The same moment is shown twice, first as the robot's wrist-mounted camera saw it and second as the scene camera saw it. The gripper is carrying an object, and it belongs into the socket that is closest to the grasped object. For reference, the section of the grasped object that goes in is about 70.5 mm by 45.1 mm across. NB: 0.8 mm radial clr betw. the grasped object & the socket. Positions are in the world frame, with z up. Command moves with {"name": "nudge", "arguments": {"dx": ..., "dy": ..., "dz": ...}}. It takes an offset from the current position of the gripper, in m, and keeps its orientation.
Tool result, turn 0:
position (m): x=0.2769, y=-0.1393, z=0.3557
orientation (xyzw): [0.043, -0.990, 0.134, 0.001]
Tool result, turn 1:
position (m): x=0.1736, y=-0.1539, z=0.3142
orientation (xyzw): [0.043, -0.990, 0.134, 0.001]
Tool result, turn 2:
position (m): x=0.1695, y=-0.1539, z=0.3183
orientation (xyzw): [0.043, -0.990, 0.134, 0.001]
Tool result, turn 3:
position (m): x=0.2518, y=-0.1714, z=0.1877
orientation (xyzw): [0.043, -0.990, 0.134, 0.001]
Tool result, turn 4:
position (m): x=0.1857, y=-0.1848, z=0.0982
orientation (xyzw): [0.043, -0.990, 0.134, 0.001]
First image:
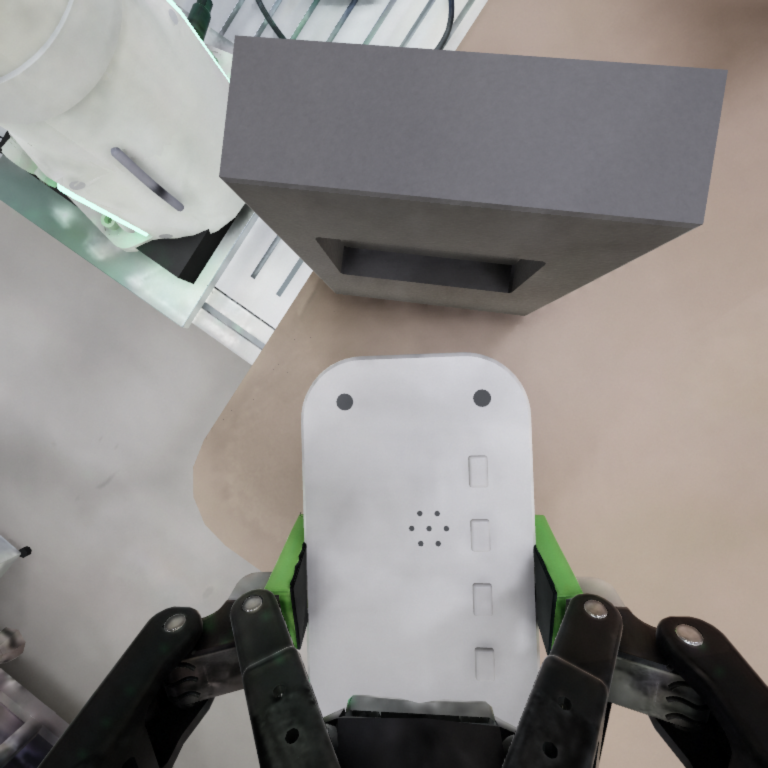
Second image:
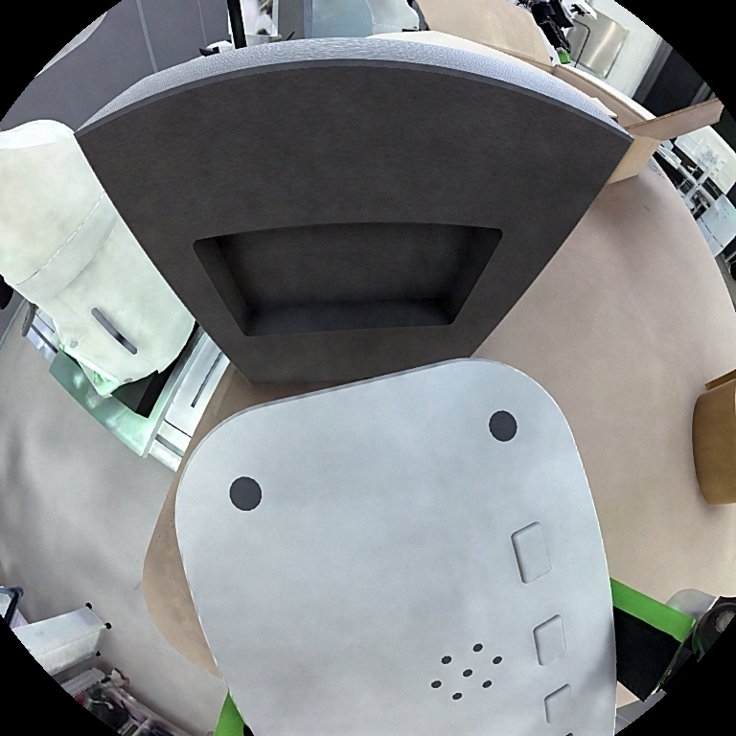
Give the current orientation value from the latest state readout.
[0.043, -0.990, 0.134, 0.001]
